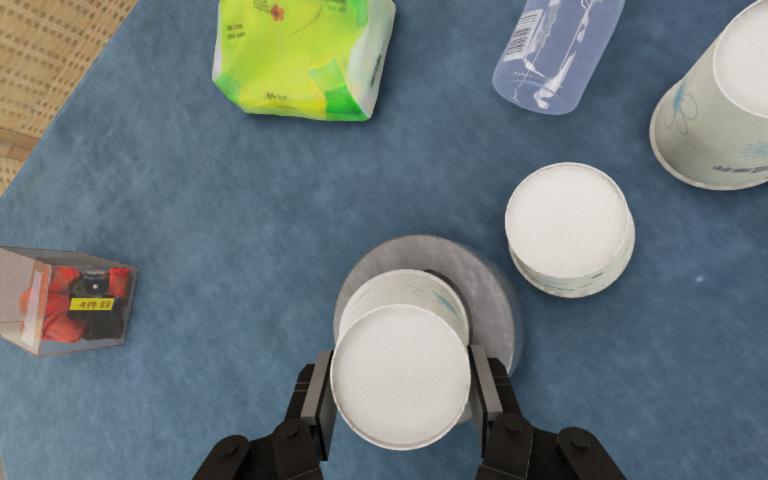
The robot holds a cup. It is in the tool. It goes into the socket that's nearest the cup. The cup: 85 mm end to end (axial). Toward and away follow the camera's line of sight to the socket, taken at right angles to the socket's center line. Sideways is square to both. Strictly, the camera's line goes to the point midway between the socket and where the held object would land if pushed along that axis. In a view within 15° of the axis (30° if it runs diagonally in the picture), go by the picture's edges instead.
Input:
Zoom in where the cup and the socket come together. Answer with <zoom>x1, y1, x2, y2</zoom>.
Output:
<zoom>250, 180, 550, 480</zoom>
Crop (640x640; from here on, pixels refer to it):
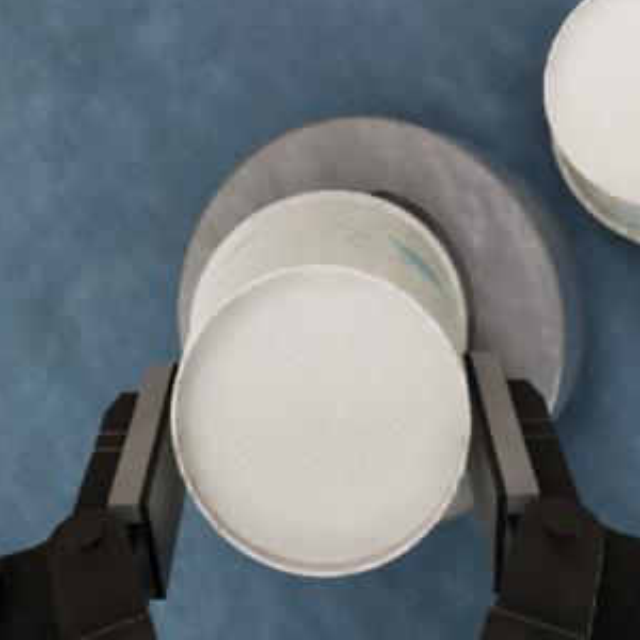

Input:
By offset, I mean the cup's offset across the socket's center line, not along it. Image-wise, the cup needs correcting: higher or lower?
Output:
Higher

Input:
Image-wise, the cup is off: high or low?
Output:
Low

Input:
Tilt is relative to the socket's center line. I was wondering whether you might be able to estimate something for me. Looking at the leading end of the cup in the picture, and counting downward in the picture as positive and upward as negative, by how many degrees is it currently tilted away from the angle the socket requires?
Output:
-9.4°

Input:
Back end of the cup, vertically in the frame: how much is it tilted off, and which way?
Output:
9.4°, down

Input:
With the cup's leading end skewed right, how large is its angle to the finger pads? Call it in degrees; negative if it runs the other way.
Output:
0.0

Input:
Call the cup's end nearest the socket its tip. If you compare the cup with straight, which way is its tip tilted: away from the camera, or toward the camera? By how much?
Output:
Away from the camera, 19.7 degrees

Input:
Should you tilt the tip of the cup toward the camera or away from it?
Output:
toward

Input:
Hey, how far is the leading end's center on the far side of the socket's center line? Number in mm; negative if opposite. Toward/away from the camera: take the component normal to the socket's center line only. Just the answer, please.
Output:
-1

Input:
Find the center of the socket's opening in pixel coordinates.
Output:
(351, 320)

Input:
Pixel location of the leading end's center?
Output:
(331, 331)

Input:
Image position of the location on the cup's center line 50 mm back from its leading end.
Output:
(328, 374)

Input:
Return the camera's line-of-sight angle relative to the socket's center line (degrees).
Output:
22.1°

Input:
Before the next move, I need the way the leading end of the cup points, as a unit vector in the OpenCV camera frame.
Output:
[0.06, 0.05, 1.00]

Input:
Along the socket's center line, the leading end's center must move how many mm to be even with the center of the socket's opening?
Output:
18 mm

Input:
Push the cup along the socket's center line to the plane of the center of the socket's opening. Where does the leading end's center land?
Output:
(355, 324)

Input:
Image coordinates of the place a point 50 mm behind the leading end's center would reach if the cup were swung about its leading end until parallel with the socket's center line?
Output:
(244, 358)
